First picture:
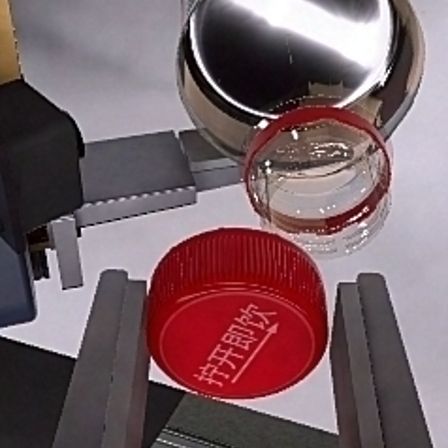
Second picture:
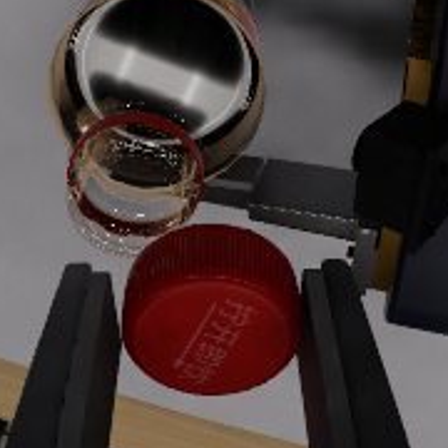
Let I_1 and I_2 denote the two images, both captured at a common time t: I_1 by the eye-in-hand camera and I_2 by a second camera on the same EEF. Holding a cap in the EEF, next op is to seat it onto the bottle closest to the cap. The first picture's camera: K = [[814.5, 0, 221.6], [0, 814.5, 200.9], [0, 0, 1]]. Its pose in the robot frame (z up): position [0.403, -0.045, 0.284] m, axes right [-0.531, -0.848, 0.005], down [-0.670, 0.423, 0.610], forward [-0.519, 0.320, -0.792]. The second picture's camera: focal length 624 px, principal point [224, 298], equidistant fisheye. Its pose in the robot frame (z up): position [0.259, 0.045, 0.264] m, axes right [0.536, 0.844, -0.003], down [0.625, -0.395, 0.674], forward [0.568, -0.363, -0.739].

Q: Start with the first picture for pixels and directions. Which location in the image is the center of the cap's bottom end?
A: [236, 291]

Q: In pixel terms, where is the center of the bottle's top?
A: [323, 213]

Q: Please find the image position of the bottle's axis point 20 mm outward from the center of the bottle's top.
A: [335, 284]

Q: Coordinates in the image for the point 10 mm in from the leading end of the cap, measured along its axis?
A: [236, 335]

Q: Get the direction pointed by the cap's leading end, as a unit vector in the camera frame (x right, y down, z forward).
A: [0.01, -0.62, 0.79]

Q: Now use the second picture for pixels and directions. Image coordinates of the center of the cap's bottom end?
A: [211, 291]

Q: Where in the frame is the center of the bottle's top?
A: [128, 211]

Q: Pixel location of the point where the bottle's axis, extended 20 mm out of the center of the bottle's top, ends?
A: [114, 274]

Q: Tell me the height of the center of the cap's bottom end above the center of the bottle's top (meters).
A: 0.0232

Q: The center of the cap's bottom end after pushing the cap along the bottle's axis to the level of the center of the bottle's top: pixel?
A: [213, 215]

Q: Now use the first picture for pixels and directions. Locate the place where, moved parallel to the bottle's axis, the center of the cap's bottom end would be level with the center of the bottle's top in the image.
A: [234, 208]

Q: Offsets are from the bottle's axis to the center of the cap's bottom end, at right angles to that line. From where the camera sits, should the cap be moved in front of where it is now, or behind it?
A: behind

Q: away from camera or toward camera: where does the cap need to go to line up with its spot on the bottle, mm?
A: away from camera, 3.4 mm

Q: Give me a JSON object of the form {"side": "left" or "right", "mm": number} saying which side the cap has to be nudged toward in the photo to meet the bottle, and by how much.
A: {"side": "right", "mm": 17.1}
